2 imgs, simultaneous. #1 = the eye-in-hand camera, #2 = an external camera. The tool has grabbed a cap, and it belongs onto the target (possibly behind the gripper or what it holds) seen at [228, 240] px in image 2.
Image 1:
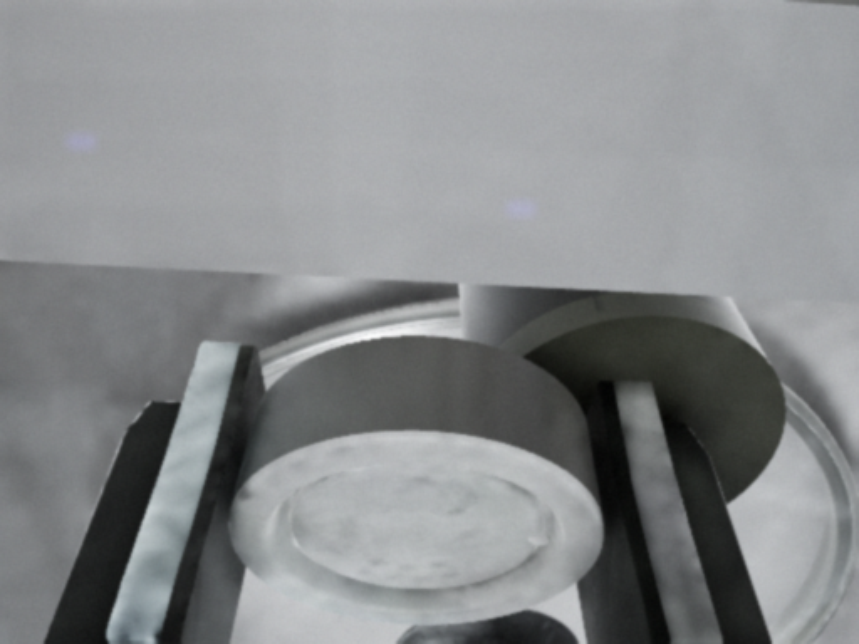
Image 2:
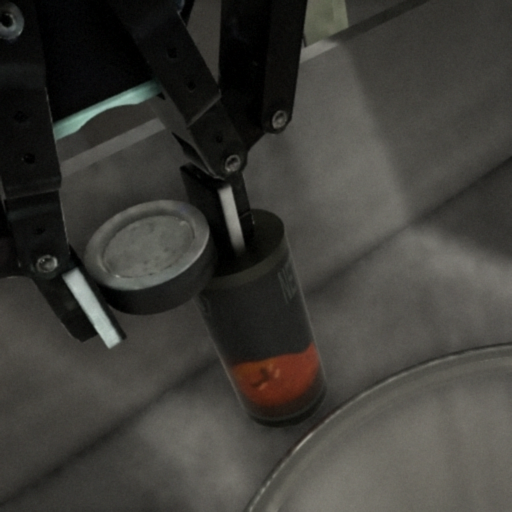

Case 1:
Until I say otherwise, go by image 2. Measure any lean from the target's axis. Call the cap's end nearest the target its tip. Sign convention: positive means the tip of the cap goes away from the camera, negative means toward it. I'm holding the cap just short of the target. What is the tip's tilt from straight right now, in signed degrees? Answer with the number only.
9
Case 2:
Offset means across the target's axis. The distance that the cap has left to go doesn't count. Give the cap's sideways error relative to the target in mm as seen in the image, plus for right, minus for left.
-25.9 mm
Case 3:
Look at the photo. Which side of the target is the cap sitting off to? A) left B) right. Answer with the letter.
A
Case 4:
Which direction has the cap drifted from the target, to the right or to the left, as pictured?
It has drifted to the left.
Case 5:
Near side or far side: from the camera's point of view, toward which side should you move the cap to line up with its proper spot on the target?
Far side
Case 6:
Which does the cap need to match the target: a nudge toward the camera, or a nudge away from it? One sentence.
It needs a nudge away from the camera.
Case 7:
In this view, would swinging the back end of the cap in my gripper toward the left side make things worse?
No
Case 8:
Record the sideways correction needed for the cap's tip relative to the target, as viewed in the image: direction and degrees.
Right, 2°
